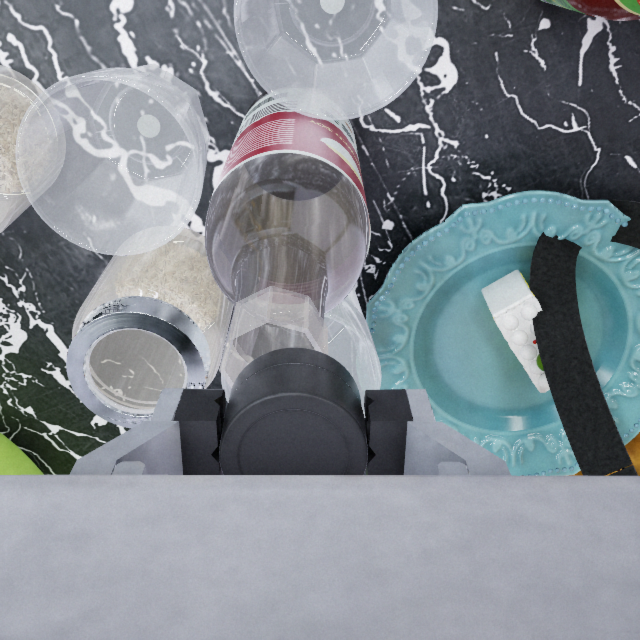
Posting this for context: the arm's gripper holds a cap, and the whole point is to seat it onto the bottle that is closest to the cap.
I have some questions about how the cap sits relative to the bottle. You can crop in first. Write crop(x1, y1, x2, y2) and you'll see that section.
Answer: crop(100, 230, 400, 530)
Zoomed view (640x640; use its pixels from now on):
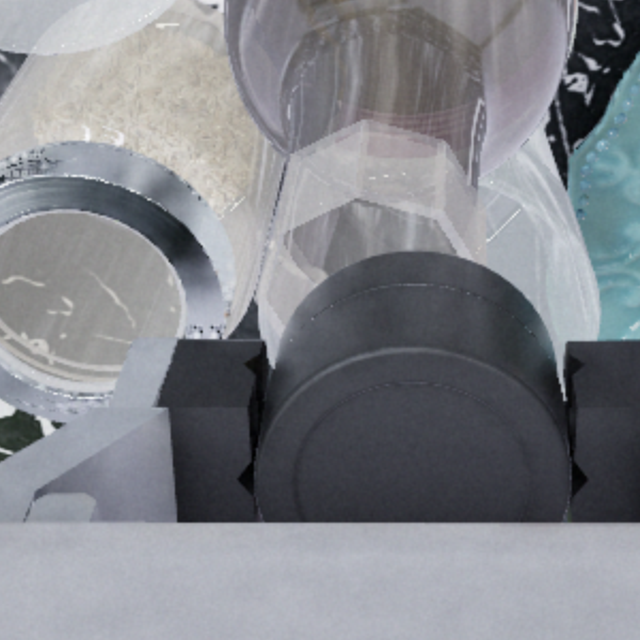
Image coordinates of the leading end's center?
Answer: (416, 374)
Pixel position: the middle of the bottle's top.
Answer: (370, 290)
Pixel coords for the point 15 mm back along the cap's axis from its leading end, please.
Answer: (414, 444)
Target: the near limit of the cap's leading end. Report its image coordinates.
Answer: (427, 248)
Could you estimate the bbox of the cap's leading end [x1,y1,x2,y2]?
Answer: [276, 249, 555, 491]
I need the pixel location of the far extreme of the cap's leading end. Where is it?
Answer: (406, 492)
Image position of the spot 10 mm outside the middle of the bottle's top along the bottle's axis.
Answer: (365, 334)
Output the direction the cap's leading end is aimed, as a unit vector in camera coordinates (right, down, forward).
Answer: [-0.02, -0.40, 0.92]
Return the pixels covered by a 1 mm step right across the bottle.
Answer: 8.0
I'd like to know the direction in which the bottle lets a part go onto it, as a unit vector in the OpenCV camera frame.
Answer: [0.00, -0.47, 0.88]
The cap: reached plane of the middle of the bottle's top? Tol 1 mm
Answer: No
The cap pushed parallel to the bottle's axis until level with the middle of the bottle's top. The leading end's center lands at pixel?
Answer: (419, 309)
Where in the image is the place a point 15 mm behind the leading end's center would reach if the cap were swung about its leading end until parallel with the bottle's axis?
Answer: (412, 452)
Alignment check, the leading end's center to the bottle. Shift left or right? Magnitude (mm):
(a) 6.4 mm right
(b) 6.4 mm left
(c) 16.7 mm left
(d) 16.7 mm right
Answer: b
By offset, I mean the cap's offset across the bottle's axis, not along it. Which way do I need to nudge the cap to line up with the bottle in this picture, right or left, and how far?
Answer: Left, 6.4 mm
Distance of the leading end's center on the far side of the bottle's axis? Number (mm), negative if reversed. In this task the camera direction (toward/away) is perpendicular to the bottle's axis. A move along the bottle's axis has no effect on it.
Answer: 2.3
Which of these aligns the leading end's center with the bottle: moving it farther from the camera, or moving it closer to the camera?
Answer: Closer
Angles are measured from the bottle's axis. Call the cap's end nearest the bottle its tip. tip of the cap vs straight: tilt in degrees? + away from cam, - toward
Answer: +4°
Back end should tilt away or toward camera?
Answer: away
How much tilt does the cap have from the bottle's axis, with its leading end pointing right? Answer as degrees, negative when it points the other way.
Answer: 0
